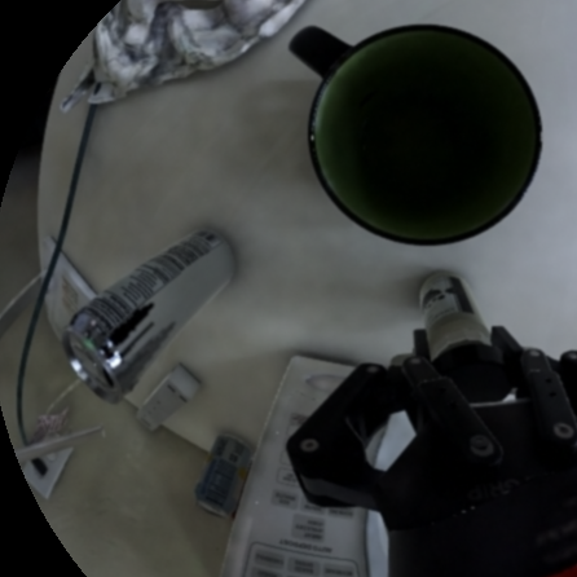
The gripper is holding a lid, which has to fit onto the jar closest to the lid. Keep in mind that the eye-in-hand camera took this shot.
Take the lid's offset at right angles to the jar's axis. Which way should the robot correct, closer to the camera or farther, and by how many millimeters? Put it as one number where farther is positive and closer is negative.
+11.4 mm
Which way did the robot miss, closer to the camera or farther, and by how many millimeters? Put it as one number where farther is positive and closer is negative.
-11.4 mm
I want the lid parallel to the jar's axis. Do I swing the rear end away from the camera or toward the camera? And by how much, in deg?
7° toward
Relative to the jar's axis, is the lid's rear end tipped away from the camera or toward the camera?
Away
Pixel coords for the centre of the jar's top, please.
(464, 363)
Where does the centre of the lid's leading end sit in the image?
(467, 373)
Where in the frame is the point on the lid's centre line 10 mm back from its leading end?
(471, 389)
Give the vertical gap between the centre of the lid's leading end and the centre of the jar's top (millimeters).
20.6
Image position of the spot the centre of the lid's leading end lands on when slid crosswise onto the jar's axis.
(471, 387)
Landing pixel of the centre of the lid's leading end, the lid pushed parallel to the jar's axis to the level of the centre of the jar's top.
(460, 349)
